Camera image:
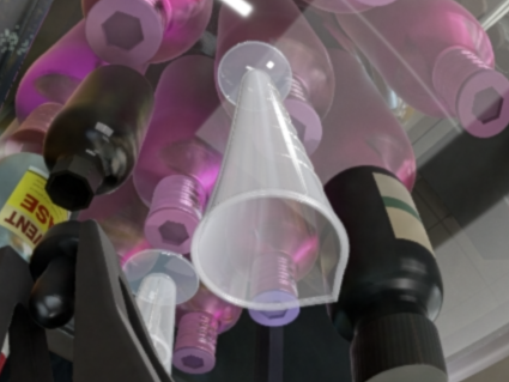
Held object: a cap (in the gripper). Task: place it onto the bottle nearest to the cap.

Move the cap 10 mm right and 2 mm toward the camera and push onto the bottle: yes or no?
No. That move goes the wrong way. Swing the cap's rear end 21° away from the camera, pivoting on its leading end. Shift the cap 10 mm left and 2 mm toward the camera. Then guide it straight on.
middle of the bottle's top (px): [68, 191]
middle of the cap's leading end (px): [75, 254]
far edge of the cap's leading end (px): [60, 282]
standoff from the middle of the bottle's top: 22 mm
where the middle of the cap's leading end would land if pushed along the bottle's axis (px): [94, 208]
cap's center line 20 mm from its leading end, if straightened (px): [53, 305]
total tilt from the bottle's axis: 21°
